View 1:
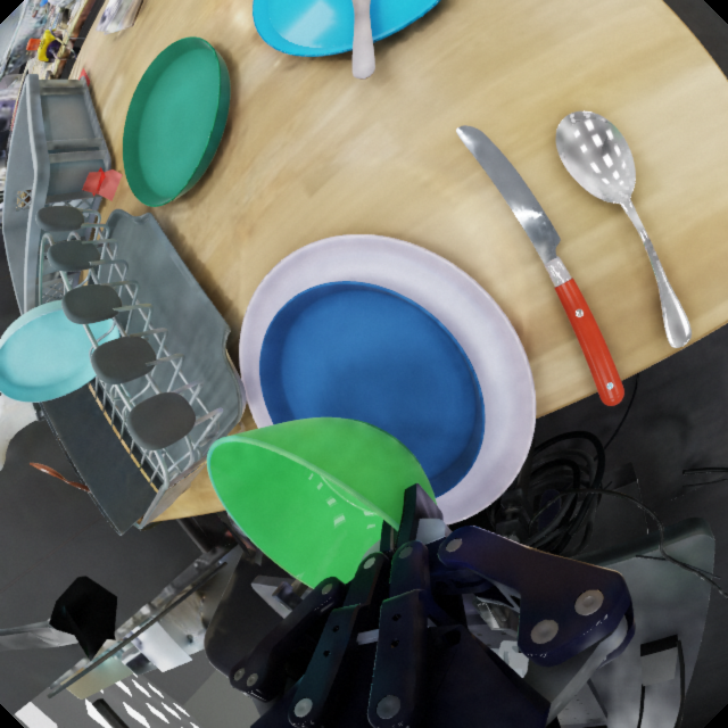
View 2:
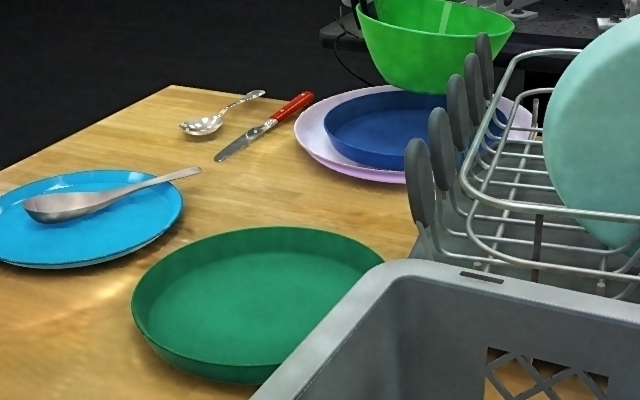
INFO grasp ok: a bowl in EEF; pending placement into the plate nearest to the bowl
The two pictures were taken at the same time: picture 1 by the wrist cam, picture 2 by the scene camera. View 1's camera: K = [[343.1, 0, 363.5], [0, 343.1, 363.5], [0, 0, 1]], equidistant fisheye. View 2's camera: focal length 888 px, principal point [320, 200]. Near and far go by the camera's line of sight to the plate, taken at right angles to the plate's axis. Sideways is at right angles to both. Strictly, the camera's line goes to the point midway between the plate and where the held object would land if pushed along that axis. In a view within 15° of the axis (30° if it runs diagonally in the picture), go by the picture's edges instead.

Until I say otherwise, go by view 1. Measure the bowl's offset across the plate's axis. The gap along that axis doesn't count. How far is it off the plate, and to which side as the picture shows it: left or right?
33.1 mm to the right

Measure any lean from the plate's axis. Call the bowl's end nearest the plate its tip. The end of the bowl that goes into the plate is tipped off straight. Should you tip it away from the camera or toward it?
away

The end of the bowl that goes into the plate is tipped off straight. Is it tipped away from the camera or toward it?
toward

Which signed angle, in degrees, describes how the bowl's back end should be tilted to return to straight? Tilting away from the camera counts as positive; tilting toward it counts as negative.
-7°

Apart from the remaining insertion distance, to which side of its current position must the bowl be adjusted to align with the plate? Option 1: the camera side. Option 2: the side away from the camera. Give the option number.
1
